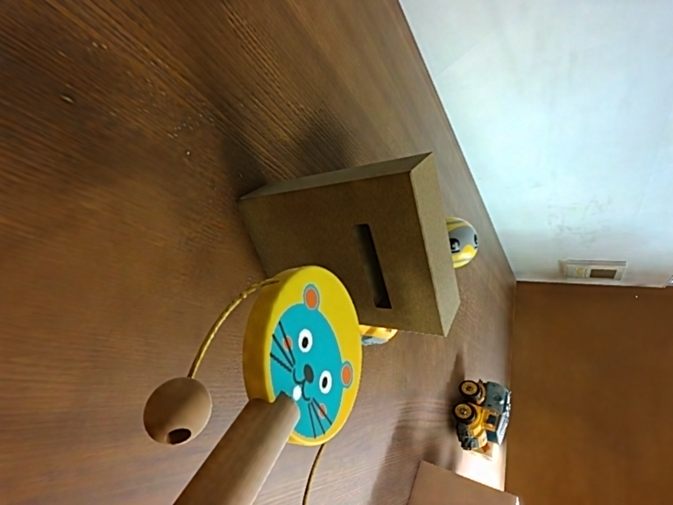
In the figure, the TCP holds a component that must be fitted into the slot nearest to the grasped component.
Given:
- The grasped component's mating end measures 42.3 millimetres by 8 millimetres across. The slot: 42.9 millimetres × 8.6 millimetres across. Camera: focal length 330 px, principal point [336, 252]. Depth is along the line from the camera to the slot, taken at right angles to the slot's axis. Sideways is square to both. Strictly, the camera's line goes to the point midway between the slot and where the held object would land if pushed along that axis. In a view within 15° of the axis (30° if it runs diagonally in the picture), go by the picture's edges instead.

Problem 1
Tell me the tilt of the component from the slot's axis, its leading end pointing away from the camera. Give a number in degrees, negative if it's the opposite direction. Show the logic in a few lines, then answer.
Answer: If it were straight, the component would be seen about 50° from end-on
It's seen about 43° from end-on
Its back end leans 50 - 43 = 7° closer to the camera, so its leading end points farther from the camera
So: 7

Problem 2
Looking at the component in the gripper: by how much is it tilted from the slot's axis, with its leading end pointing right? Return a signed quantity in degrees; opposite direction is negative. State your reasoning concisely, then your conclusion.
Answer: Leading end at [342, 301]
50 mm back along its center line: [270, 416]
If it were straight, that would be at [249, 412]
The difference has a component of 18.3 px right
At about 3.93 px/mm, that's 18.3 / 3.93 = 4.7 mm
Its back end leans asin(4.7 / 50) = 5° that way, so its leading end points left
So: -5

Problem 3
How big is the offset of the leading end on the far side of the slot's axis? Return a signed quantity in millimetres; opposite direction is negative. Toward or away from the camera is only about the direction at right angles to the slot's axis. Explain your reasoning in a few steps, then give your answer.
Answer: Leading end at [342, 301], slot at [372, 268]
Gap along the axis ≈ 27.9 mm
Pushed straight in, it lands at [374, 263]
Its miss has a component of 5.6 px closer to the camera
Scale that way ≈ 1.71 px/mm
Offset = 5.6 / 1.71 = 3.3 mm
So: -3.3

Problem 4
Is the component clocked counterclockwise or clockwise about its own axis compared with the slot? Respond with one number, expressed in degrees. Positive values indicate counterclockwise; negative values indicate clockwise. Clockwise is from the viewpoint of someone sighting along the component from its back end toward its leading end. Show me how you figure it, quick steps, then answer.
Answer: Across its leading end, its midline runs from [334, 281] to [350, 320]
Matched to the slot, that would run from [336, 281] to [349, 320]
So it's rolled about 5° counterclockwise
So: 5

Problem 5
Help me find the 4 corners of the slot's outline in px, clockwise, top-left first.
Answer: [350, 224], [368, 223], [392, 309], [375, 307]

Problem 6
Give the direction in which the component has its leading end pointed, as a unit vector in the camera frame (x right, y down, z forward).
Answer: [0.38, -0.46, 0.80]

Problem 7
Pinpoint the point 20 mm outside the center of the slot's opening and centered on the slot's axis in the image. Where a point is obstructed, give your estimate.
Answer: [350, 294]
